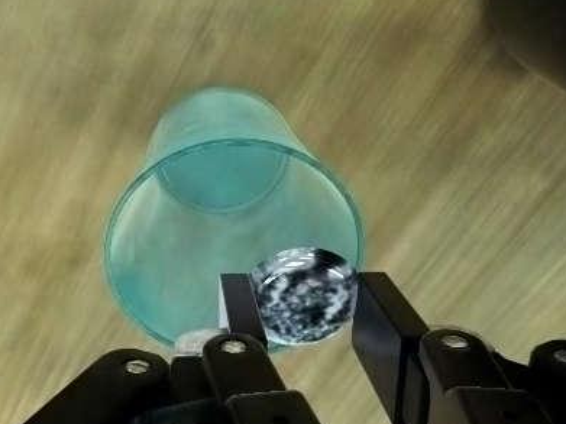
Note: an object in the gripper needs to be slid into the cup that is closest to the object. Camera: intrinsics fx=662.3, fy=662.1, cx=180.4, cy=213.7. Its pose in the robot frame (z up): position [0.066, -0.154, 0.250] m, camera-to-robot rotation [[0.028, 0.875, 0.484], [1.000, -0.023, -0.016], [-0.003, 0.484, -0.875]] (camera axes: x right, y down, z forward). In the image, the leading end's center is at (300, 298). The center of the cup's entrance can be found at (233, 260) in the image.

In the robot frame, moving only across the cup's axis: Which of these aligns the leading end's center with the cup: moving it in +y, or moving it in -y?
-y
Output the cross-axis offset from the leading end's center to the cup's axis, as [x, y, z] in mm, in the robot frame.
[7.5, -15.0, 0.0]
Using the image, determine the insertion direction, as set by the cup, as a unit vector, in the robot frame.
[0.00, 0.00, -1.00]
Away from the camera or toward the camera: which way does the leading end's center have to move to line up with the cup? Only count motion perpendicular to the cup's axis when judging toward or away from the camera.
away
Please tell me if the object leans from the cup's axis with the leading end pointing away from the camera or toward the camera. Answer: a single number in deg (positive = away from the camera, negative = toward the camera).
-2.0
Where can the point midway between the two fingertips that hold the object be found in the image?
(300, 306)
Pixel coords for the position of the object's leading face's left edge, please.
(240, 308)
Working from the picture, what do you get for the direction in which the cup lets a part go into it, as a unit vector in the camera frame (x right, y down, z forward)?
[0.00, -0.48, 0.88]
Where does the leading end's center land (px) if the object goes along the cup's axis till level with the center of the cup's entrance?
(284, 237)
